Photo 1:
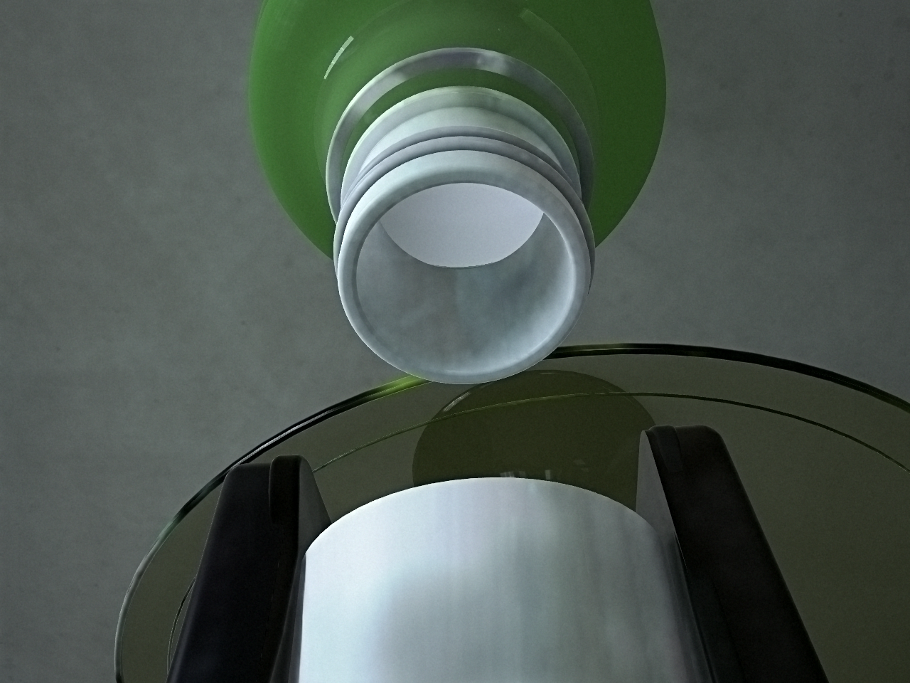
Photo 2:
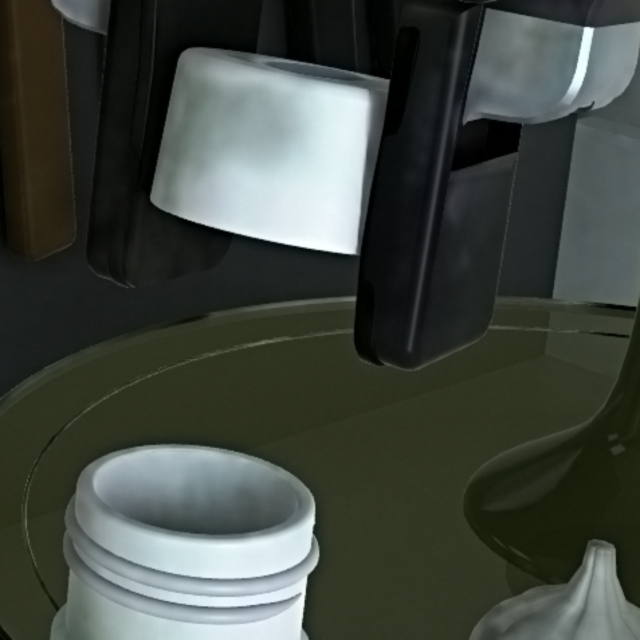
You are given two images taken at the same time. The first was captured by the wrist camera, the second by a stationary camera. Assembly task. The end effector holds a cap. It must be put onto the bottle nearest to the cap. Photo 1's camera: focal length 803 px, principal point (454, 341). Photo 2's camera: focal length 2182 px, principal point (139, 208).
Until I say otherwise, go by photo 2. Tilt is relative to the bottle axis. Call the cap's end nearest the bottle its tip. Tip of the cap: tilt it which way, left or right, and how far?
5° to the right
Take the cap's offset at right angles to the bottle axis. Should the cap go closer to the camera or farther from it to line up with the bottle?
Closer
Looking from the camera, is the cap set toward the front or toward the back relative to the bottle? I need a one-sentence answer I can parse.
It is set toward the back.
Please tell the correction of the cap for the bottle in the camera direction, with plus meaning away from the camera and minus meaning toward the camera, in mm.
-10.4 mm
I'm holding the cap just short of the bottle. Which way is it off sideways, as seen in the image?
Right.
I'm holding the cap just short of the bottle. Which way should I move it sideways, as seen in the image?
Left.
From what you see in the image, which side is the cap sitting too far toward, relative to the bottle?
The right
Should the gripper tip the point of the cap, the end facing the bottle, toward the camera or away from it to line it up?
Away from it
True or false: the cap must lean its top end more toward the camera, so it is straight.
True
